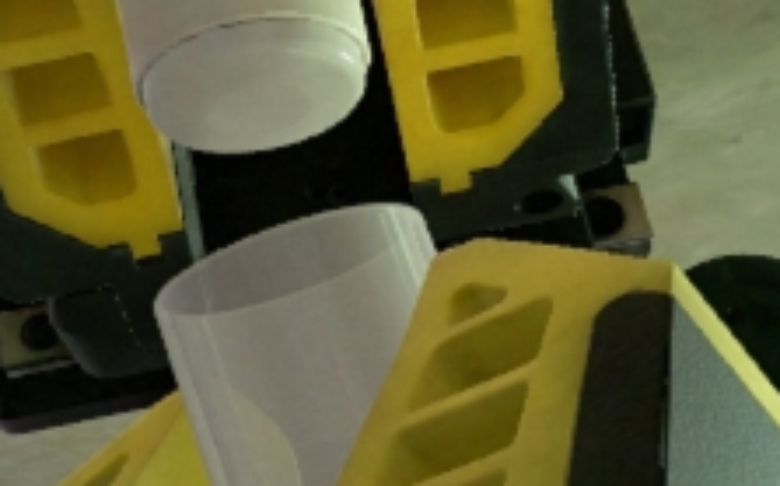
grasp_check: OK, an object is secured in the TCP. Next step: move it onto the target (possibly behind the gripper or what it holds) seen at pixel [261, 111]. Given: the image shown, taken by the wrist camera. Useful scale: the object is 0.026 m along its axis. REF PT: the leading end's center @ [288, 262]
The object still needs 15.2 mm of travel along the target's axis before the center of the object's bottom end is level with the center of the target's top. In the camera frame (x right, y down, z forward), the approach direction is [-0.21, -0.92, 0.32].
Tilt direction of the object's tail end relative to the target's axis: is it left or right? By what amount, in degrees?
Right, 8°

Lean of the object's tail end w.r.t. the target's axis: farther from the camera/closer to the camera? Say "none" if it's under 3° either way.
Farther

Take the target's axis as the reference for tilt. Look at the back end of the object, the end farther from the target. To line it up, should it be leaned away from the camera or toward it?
Toward it
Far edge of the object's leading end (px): [293, 295]
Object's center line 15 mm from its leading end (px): [343, 417]
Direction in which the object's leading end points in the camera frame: [-0.34, -0.92, 0.20]
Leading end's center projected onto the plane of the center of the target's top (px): [258, 113]
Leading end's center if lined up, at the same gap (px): [291, 260]
